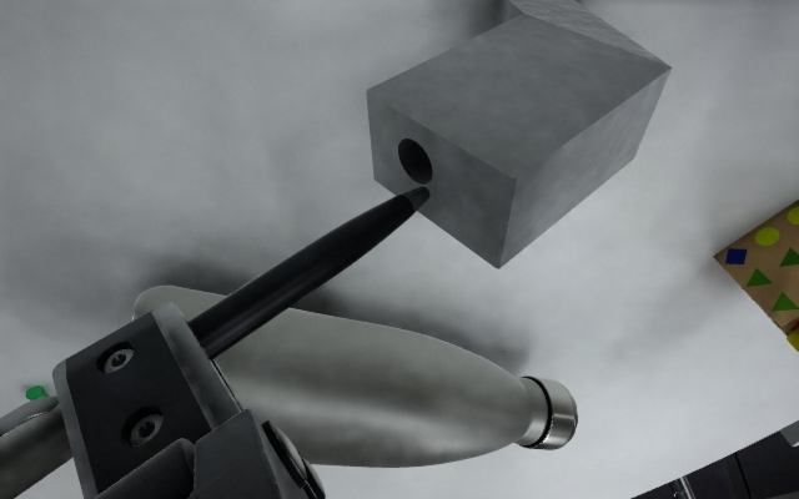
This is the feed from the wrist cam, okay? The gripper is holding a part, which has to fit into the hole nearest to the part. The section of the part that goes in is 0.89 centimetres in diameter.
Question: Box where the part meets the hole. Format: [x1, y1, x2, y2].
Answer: [330, 120, 500, 290]
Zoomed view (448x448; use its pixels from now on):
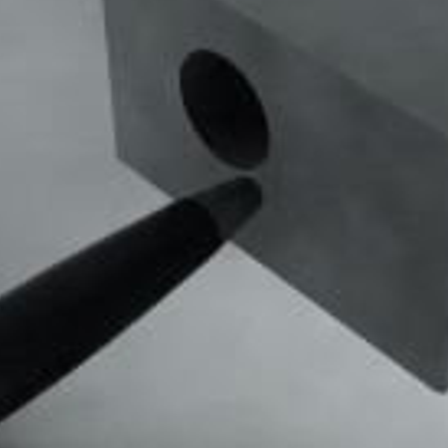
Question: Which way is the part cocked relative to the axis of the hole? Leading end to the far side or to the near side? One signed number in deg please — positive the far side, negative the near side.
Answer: -1
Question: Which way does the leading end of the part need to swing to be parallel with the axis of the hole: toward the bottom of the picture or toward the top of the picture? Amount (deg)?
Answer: 0°
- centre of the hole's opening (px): (223, 111)
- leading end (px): (253, 189)
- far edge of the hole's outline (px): (195, 131)
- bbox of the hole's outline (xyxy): [179, 49, 269, 170]
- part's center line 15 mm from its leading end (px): (131, 270)
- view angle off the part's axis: 59°
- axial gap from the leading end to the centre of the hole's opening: 2 mm
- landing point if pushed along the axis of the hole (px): (268, 179)
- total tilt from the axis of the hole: 1°
